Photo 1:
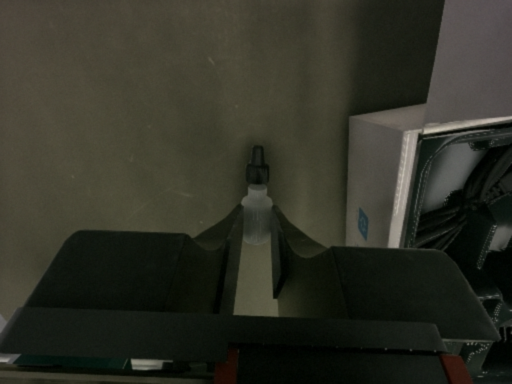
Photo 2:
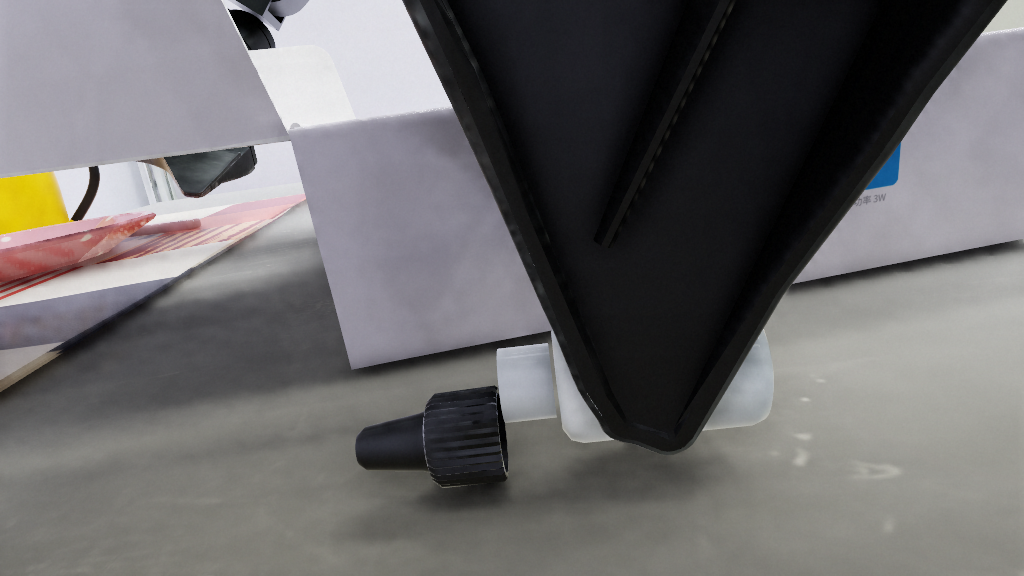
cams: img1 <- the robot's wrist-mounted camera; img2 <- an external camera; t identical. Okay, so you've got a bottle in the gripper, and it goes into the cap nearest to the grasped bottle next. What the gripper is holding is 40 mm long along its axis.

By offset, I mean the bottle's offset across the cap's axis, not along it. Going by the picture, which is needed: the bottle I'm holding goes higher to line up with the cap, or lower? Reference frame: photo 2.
lower
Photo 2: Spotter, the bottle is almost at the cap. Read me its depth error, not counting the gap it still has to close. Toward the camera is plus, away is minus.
+3 mm
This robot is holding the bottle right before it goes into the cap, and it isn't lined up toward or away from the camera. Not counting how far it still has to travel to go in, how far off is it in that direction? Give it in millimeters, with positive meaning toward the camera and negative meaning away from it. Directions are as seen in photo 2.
+3 mm
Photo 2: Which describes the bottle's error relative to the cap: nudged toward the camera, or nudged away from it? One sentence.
It's nudged toward the camera.
